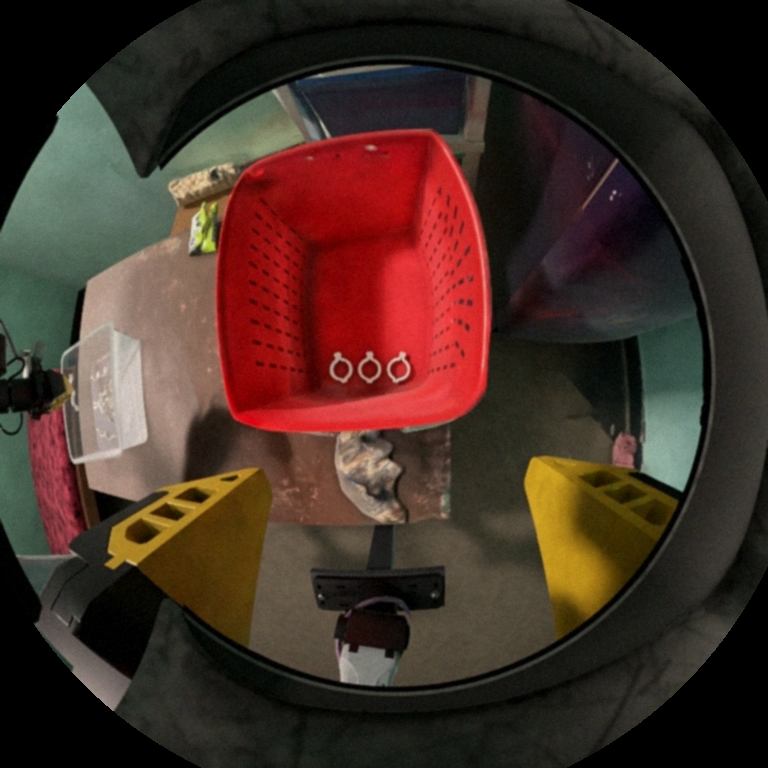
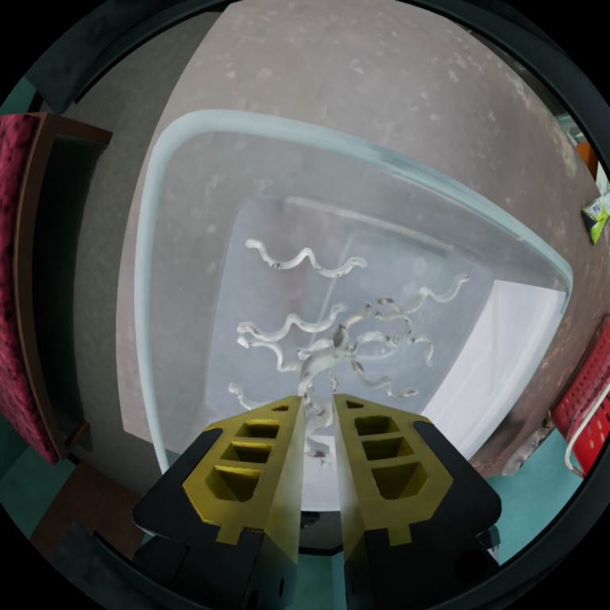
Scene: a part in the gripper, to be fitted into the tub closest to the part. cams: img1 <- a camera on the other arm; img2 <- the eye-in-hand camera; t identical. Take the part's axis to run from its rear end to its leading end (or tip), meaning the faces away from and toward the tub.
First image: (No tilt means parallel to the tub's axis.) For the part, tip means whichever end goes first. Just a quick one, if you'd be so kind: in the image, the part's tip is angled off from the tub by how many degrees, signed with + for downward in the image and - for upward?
-2°
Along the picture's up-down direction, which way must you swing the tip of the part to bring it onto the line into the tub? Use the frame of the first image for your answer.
Downward
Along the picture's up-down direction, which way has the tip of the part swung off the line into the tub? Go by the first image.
Upward
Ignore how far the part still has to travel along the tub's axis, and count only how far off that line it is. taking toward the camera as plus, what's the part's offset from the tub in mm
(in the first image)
-38.5 mm
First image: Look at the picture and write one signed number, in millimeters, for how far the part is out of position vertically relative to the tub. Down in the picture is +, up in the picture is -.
-8.6 mm
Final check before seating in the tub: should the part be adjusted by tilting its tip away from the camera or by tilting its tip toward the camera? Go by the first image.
It should be adjusted by tilting its tip 3° away from the camera.
